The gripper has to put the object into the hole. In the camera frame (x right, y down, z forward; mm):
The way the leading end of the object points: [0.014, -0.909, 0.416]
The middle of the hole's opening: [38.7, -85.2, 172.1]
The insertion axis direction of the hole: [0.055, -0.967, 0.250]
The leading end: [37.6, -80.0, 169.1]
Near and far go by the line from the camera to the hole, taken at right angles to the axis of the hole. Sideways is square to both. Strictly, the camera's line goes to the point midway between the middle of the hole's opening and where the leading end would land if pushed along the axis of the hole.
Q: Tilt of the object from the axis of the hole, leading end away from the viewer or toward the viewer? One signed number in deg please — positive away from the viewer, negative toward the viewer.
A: +9
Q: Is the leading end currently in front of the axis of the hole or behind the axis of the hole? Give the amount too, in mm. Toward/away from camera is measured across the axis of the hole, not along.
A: 1.8 mm in front
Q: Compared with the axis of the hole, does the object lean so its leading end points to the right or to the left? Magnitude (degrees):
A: 4 degrees left
